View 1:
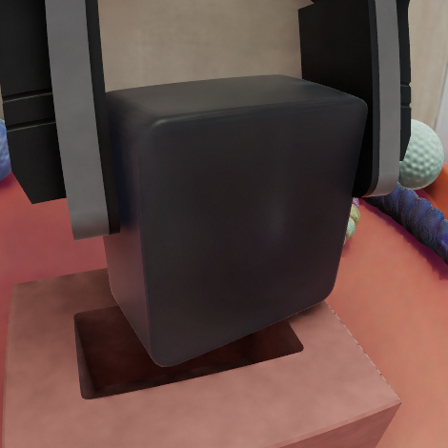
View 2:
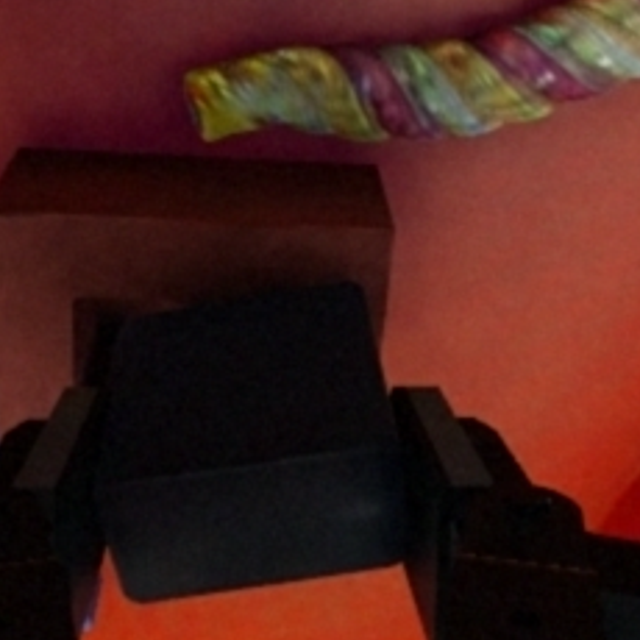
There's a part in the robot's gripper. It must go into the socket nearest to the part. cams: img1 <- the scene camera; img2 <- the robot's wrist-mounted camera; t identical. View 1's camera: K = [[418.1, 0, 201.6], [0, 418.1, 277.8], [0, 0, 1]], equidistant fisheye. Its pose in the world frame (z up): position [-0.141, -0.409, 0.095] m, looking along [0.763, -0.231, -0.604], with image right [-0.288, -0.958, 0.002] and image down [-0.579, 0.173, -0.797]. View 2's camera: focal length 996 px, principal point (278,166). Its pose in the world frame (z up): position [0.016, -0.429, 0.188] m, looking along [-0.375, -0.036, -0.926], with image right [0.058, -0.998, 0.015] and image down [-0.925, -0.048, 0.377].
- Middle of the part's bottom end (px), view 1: (224,300)
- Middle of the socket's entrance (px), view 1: (183,332)
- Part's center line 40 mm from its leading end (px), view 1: (236,107)
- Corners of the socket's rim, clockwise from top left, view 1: (72,313), (259,279), (306,350), (81,401)
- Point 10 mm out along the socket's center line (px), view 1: (181,294)
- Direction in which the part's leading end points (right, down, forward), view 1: [-0.02, 0.79, 0.61]
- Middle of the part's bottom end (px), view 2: (252,350)
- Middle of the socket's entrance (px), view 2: (194,361)
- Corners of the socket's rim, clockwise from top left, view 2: (71,296), (320,307), (310,421), (74,411)
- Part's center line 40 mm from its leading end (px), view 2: (253,513)
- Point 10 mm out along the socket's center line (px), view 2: (190,394)
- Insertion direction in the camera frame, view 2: [-0.02, -0.38, 0.93]
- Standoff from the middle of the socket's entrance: 2.5 mm
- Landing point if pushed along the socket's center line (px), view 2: (252,343)
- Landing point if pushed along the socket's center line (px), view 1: (224,309)
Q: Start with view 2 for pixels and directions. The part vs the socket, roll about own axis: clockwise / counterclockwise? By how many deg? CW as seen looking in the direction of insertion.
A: Counterclockwise, 13°
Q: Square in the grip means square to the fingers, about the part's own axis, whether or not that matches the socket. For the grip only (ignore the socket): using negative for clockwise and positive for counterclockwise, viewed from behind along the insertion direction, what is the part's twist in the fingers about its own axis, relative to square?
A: 11°
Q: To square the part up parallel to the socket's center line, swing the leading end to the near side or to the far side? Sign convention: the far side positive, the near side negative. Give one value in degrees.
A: 1
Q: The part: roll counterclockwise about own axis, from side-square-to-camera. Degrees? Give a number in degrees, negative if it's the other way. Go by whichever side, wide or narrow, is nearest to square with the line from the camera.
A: 10
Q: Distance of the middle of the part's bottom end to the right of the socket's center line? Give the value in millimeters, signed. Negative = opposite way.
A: 10.0
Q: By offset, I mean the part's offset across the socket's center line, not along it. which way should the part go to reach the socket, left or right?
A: left
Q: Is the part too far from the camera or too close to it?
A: Too close to the camera, by 4.5 mm.
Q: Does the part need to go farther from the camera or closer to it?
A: Farther from the camera, by 4.5 mm.
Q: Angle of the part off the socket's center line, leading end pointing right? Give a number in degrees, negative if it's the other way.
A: -1
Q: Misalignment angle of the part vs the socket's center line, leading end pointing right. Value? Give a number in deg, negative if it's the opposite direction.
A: -1
